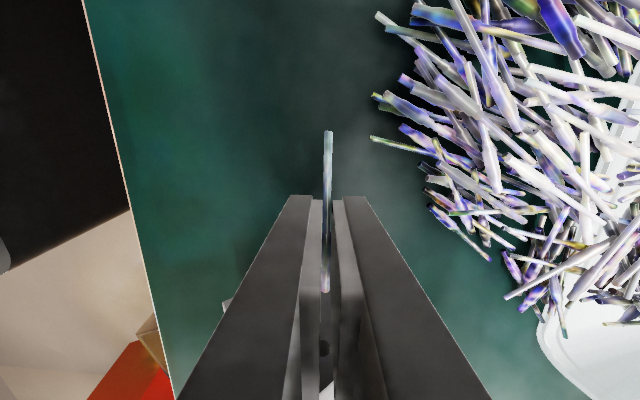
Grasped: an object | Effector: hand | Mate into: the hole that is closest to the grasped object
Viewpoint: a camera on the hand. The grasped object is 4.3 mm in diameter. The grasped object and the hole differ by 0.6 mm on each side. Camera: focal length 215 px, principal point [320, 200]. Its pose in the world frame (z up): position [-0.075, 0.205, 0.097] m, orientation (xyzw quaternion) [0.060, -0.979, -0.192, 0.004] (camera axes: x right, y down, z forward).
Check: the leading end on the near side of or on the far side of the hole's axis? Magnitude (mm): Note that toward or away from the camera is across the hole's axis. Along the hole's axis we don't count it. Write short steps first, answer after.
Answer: Leading end at [325, 290], hole at [322, 348]
Gap along the axis ≈ 16.4 mm
Pushed straight in, it lands at [323, 324]
Its miss has a component of 23.6 px to the far side
Scale that way ≈ 2.76 px/mm
Offset = 23.6 / 2.76 = 8.6 mm
=> far side, 8.6 mm
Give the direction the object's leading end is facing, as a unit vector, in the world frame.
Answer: [-0.11, 0.99, 0.08]
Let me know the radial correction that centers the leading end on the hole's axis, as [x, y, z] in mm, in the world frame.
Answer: [0.4, 0.0, 8.5]
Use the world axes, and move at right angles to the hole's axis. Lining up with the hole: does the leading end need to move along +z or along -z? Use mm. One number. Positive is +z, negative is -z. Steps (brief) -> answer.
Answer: Move right ≈ -0.1 mm, along [-0.99, -0.09, 0.04]
Move to the far side ≈ -8.5 mm, along [-0.04, 0.00, -1.00]
z: -0.1 × 0.04 + -8.5 × -1.0 = 8.5 mm
=> 8.5
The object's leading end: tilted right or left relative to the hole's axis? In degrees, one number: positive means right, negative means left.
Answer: 1
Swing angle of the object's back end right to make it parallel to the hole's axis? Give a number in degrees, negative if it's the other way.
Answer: 1
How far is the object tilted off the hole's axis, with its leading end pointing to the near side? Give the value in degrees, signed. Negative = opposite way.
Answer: 4
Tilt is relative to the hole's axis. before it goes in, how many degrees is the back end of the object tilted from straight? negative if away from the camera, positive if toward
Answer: -4°
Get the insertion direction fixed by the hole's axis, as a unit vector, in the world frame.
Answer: [-0.09, 1.00, 0.00]
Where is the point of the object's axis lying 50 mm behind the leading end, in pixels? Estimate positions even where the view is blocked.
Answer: [328, 135]
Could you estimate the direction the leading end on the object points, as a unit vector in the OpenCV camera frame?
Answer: [-0.01, 0.95, 0.31]
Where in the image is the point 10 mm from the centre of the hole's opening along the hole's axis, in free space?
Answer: [323, 326]
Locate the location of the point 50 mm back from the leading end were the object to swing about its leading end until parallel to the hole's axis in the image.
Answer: [332, 136]
